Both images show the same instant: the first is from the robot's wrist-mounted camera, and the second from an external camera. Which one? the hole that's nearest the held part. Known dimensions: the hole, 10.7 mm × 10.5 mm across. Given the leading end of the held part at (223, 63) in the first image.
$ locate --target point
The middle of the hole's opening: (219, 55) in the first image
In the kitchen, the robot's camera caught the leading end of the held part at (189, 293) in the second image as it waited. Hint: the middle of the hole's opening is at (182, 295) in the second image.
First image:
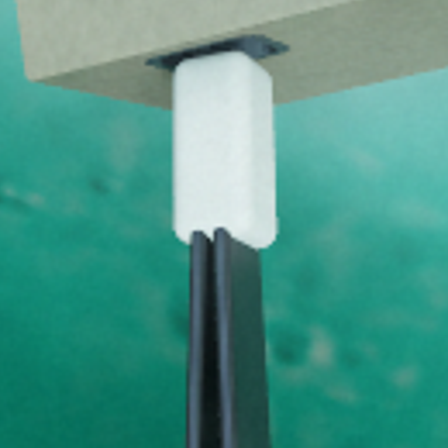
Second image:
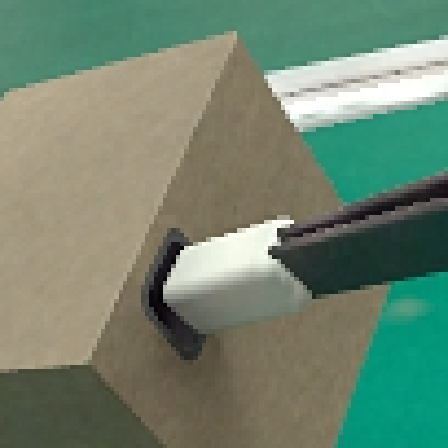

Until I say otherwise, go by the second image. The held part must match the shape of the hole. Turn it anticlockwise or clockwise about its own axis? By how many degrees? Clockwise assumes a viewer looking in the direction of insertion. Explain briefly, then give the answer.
Across its leading end, its midline runs from (165, 271) to (212, 314)
Matched to the hole, that would run from (165, 270) to (212, 314)
So it's rolled about 1° anticlockwise
Answer: Clockwise, 1°
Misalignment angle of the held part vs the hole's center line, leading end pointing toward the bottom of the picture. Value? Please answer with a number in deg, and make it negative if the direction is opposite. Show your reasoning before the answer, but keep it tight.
Leading end at (189, 293)
30 mm back along its center line: (377, 242)
If it were straight, that would be at (412, 266)
The difference has a component of 27.9 px toward the top of the picture
At about 9.68 px/mm, that's 27.9 / 9.68 = 2.9 mm
Its back end leans asin(2.9 / 30) = 6° that way, so its leading end points toward the bottom of the picture
Answer: +6
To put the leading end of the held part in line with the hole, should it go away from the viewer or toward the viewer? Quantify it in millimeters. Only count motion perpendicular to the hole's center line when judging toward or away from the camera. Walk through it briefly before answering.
The second image: leading end at (189, 293), hole at (182, 295)
The first image: leading end at (223, 63), hole at (219, 55)
Let g be the gap along the axis, d the offset away from the second image's camera, and s the offset downward in the second image
s ≈ -0.2 mm
In the second image it looks 0.9 mm out along the axis: 0.79 g + 0.61 d = 0.9
In the first image it looks 0.3 mm across the axis (right is positive): 0.91 d - 0.42 s = 0.3
Solving: g = 1.0 mm, d = 0.2 mm
Answer: Toward, 0.2 mm
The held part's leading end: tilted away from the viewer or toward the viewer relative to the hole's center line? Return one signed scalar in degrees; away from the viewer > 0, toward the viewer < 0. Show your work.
If it were straight, the held part would be seen about 53° from end-on
It's seen about 42° from end-on
Its back end leans 53 - 42 = 11° toward the viewer, so its leading end points away from the viewer
Answer: +11
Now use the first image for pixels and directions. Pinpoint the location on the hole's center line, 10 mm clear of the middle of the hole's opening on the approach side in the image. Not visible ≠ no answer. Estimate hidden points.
(234, 150)
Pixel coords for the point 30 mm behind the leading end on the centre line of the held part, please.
(227, 360)
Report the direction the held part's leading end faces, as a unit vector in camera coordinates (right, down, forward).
[-0.01, -0.95, 0.33]
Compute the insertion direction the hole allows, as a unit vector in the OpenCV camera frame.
[-0.15, -0.97, 0.17]
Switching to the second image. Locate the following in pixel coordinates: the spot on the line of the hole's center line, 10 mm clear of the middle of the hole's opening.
(250, 287)
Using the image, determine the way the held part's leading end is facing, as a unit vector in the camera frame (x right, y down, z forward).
[-0.64, 0.05, 0.76]
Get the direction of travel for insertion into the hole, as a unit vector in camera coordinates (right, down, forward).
[-0.79, 0.00, 0.61]
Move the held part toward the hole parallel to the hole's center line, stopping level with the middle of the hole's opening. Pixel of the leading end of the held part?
(183, 293)
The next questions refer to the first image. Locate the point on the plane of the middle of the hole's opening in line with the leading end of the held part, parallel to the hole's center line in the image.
(221, 54)
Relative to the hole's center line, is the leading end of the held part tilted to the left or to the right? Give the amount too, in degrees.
Right, 8°
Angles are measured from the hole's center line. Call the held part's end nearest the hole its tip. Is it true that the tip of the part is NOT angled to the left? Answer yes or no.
yes
